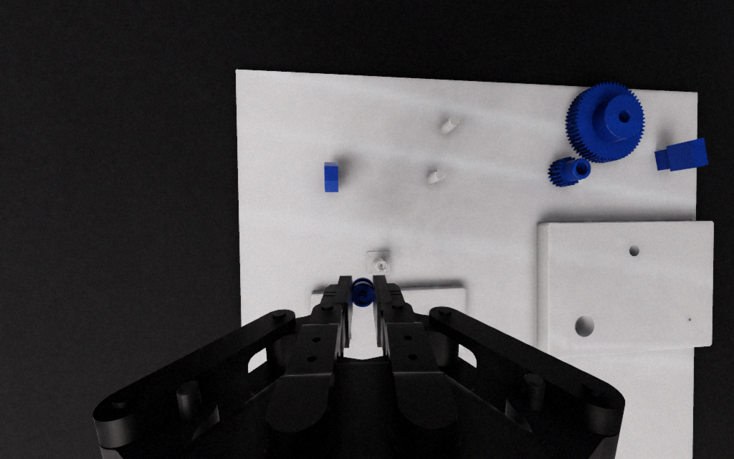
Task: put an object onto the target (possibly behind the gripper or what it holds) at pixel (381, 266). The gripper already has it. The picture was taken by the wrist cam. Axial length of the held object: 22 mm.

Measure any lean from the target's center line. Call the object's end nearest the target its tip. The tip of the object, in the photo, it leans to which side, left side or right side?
right
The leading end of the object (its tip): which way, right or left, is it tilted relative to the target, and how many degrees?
Right, 5.6°
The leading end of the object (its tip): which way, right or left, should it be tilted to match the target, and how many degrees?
Left, 5.6°
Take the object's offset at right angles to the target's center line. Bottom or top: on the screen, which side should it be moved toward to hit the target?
top
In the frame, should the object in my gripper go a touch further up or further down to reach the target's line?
up
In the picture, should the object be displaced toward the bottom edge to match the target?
No
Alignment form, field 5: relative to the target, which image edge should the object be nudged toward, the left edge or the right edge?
Right edge
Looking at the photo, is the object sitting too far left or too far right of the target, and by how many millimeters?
Too far left, 16.5 mm
